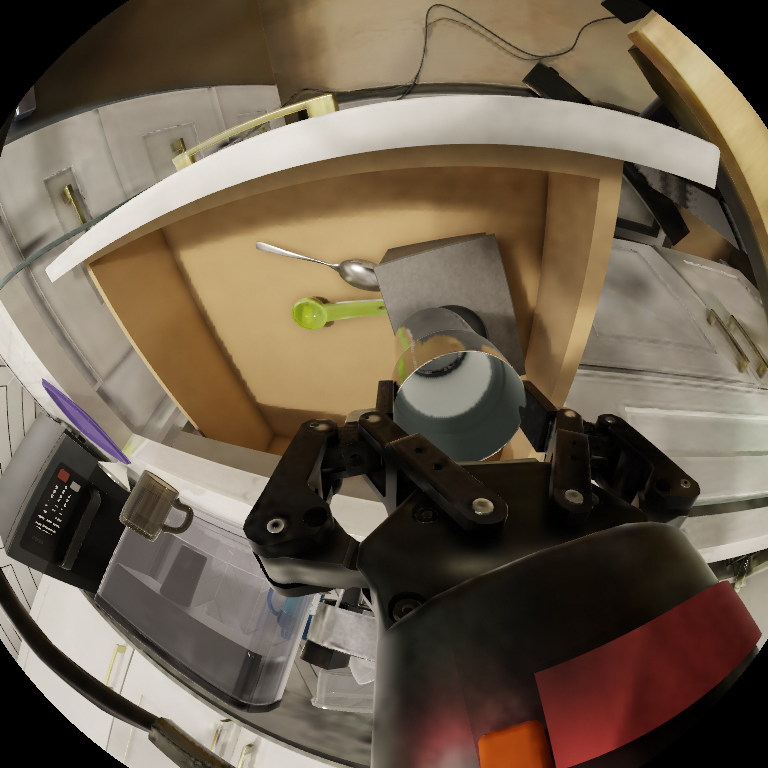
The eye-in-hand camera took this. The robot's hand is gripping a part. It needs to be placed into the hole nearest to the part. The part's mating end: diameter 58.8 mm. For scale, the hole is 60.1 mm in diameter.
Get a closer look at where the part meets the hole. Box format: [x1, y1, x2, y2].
[350, 280, 530, 460]
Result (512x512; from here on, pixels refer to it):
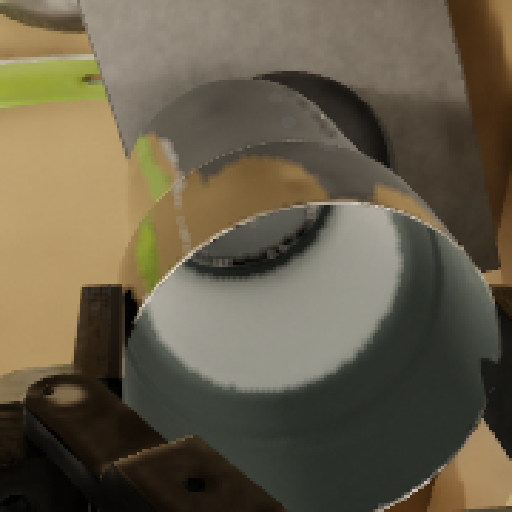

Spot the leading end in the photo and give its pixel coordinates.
(234, 178)

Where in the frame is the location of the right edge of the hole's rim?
(396, 186)

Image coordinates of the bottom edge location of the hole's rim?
(282, 285)

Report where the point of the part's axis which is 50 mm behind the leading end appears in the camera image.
(268, 261)

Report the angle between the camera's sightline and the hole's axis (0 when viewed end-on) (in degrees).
15 degrees

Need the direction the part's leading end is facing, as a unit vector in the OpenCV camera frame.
[-0.01, -0.47, 0.88]

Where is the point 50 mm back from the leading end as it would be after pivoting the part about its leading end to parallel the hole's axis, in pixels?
(244, 232)

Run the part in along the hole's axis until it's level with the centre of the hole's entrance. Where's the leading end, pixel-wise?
(233, 173)

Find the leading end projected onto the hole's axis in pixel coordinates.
(292, 186)

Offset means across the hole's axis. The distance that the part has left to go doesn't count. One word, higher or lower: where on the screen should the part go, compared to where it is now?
lower

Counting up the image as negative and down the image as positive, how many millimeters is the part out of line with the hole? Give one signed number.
-1.6 mm

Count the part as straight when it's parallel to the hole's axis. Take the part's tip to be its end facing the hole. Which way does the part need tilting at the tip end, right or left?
Right

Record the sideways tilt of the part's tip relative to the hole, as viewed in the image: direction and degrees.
Left, 6°

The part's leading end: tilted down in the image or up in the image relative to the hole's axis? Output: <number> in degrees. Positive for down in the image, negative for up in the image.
-8
